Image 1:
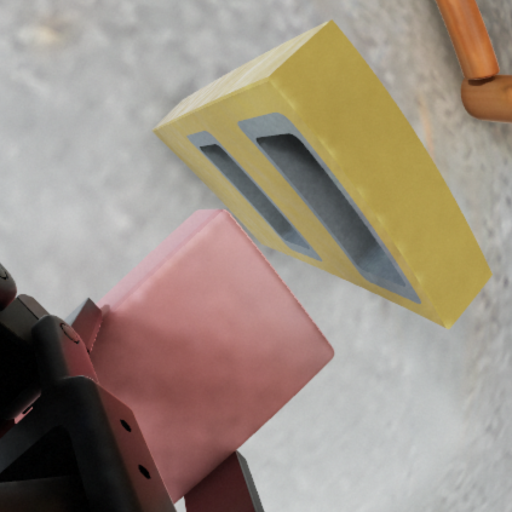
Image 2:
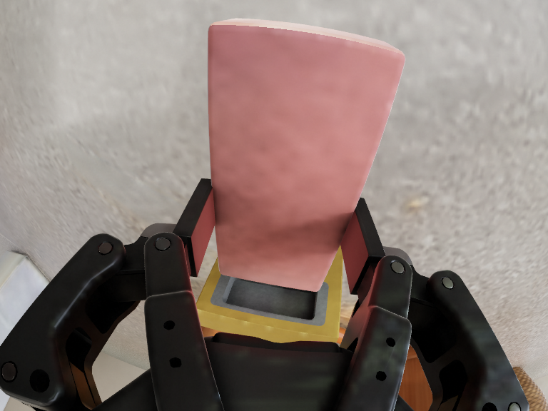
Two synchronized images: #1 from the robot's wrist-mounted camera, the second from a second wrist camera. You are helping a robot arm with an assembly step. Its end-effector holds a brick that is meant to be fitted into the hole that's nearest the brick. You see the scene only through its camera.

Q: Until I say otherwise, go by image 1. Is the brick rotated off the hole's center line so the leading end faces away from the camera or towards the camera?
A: Away

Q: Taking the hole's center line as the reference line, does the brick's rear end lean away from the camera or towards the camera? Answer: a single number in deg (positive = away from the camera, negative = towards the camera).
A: -5

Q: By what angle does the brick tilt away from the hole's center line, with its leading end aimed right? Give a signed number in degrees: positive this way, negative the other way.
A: 3

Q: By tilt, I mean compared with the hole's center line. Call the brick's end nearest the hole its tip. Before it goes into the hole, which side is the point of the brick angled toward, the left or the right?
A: It's angled toward the right.

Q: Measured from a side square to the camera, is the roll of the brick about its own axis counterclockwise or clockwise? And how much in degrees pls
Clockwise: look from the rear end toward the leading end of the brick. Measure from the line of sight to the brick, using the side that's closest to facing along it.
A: 22° clockwise

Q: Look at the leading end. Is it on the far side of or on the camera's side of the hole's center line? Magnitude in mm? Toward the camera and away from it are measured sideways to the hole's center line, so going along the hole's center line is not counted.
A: 0.7 mm to the camera's side

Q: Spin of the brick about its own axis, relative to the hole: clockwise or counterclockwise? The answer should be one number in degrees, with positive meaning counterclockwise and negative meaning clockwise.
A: 3
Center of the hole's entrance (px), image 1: [333, 211]
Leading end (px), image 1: [271, 278]
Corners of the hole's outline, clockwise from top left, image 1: [253, 138], [293, 132], [408, 288], [359, 268]
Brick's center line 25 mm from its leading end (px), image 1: [213, 333]
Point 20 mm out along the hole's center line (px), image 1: [293, 254]
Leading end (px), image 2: [271, 267]
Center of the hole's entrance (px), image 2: [271, 294]
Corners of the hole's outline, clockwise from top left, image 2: [233, 269], [318, 284], [313, 320], [220, 302]
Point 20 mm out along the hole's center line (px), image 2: [271, 277]
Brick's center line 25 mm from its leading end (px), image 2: [276, 242]
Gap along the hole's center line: 30.6 mm
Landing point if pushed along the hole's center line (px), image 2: [270, 295]
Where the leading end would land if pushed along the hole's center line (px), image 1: [334, 211]
